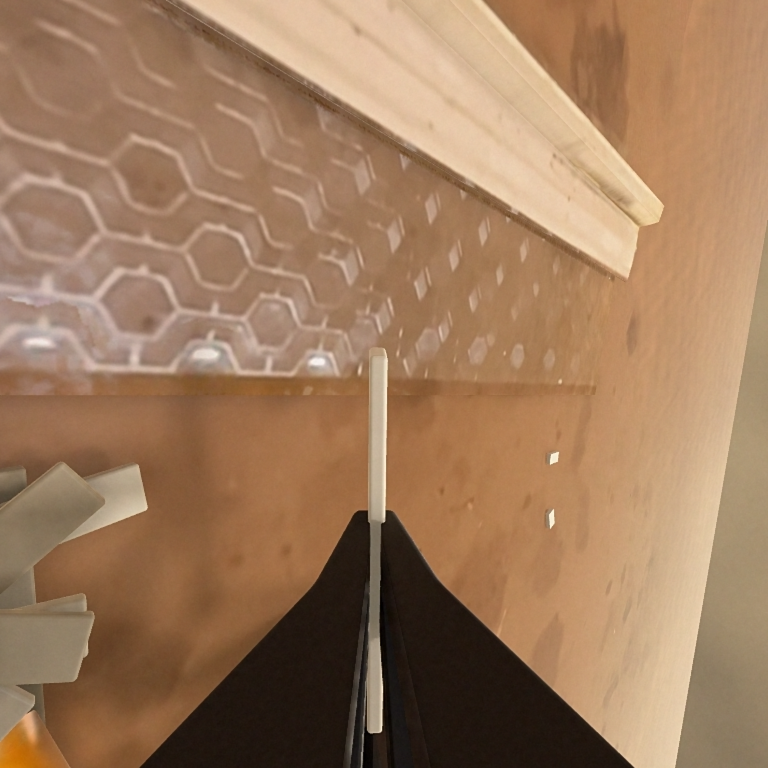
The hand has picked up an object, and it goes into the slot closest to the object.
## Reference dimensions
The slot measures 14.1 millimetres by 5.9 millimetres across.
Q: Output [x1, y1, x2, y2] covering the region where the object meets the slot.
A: [270, 508, 530, 768]
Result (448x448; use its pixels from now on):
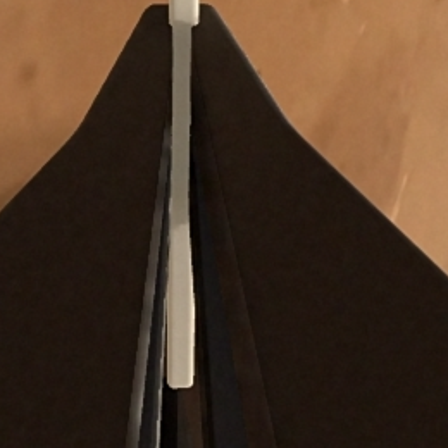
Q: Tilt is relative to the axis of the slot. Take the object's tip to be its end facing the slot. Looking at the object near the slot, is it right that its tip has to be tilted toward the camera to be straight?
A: Yes
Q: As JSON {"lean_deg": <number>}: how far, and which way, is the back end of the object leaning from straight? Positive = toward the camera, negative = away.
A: {"lean_deg": 2.7}
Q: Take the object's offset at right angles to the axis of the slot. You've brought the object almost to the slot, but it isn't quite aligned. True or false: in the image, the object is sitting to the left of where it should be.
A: False
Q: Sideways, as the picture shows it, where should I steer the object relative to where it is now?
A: Further left
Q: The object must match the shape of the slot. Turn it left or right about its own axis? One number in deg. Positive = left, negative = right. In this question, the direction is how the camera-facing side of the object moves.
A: -10.3
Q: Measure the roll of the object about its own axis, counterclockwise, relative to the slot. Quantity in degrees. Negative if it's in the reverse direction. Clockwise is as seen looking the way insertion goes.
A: -10.3
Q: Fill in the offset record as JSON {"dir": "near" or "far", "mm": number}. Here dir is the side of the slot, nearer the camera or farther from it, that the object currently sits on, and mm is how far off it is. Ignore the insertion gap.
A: {"dir": "near", "mm": 2.9}
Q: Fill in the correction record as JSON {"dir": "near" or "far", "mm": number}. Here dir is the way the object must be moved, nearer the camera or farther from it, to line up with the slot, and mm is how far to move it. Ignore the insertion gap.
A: {"dir": "far", "mm": 2.9}
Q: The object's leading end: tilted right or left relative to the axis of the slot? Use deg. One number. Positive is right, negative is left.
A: 0.5
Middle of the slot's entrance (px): [166, 419]
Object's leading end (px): [179, 352]
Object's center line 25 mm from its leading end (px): [181, 193]
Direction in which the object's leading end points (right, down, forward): [-0.01, 0.98, 0.22]
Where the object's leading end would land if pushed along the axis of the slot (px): [177, 437]
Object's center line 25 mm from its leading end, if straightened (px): [183, 187]
